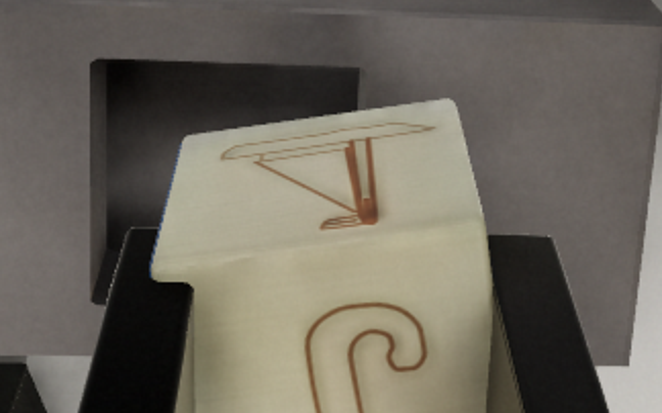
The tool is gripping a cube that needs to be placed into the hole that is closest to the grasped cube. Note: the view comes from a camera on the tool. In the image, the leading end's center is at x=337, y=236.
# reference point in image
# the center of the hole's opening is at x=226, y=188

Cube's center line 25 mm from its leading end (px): x=339, y=361
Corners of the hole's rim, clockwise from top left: x=89, y=57, x=367, y=67, x=353, y=311, x=90, y=305
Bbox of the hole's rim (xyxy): [89, 57, 367, 311]
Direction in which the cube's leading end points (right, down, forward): [-0.04, -0.30, 0.95]
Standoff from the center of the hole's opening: 14 mm
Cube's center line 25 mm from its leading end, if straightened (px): x=344, y=355
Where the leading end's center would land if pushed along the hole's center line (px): x=333, y=184

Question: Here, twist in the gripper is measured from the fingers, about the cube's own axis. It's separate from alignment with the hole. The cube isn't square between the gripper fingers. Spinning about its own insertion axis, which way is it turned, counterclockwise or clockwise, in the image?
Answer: counterclockwise

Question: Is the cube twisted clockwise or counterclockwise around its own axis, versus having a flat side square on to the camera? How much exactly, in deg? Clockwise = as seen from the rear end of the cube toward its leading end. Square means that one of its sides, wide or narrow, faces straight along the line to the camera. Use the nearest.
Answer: Counterclockwise, 7 degrees

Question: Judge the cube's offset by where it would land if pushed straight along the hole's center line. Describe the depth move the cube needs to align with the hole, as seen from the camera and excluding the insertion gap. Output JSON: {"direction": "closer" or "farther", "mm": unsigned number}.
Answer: {"direction": "farther", "mm": 1}

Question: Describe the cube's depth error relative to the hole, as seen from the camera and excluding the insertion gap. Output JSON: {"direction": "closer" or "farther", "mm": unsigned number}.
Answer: {"direction": "closer", "mm": 1}

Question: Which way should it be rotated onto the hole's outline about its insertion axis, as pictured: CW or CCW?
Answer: CW

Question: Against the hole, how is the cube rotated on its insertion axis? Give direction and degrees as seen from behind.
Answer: Anticlockwise 11°

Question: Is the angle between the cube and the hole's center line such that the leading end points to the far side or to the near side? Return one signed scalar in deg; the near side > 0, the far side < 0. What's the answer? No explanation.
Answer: 1
